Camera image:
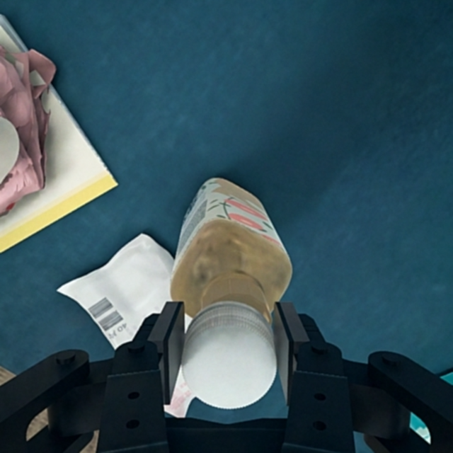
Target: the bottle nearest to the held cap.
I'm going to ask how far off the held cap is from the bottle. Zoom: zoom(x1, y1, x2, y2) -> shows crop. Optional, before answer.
zoom(140, 240, 320, 420)
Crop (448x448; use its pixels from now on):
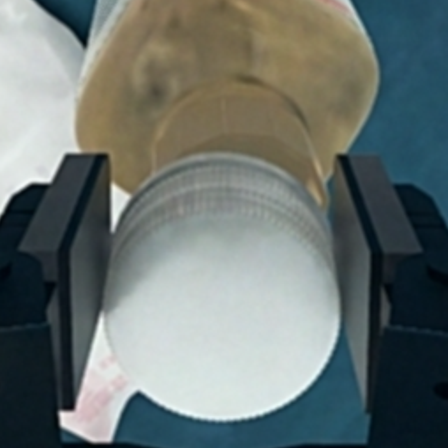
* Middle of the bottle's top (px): [239, 213]
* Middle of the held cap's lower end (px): [221, 256]
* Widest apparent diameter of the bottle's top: 179 px
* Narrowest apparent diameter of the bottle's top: 155 px
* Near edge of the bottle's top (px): [231, 132]
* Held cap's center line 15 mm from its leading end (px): [221, 305]
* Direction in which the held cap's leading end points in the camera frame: [0.01, -0.20, 0.98]
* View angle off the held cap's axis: 29 degrees
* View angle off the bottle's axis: 33 degrees
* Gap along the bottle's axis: 9.3 mm
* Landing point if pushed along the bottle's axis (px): [219, 224]
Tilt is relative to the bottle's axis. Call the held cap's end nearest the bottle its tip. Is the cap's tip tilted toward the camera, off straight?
No.
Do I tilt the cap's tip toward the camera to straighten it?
Yes.
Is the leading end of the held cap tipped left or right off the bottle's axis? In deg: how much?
Right, 3 degrees
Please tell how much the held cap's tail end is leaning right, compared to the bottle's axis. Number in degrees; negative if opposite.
-3
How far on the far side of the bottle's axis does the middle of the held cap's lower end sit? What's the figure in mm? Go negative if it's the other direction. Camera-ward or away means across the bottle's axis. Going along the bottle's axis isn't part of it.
+2.0
